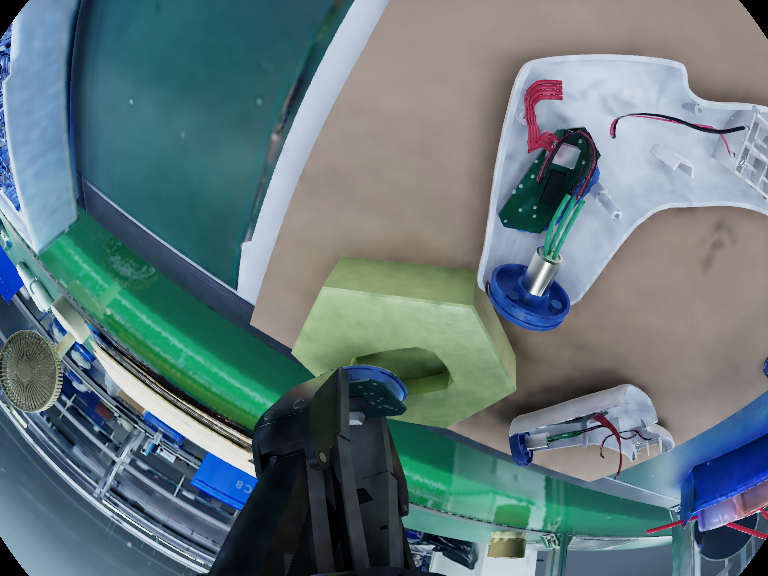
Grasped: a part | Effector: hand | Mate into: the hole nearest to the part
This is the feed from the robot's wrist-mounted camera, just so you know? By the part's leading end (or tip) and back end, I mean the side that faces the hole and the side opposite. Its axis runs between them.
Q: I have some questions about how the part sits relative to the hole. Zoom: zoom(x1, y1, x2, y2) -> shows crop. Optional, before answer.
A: zoom(200, 230, 450, 480)
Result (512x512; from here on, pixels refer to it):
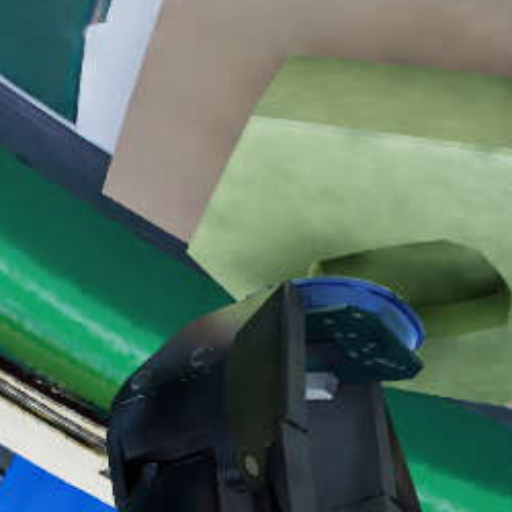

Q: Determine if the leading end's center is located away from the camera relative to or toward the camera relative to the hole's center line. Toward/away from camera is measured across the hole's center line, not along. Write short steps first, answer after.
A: Leading end at [329, 315], hole at [403, 297]
Gap along the axis ≈ 4.8 mm
Pushed straight in, it lands at [335, 299]
Its miss has a component of 22.2 px away from the camera
Scale that way ≈ 2.24 px/mm
Offset = 22.2 / 2.24 = 9.9 mm
Final answer: away

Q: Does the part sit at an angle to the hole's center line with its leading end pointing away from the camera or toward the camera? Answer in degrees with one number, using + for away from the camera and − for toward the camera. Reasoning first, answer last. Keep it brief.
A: If it were straight, the part would be seen about 60° from end-on
It's seen about 59° from end-on
Its back end leans 60 - 59 = 1° toward the camera, so its leading end points away from the camera
Final answer: 1
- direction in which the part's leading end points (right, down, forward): [0.25, -0.61, 0.75]
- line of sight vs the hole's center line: 57°
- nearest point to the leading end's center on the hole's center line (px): [399, 314]
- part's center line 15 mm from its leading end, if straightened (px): [310, 367]
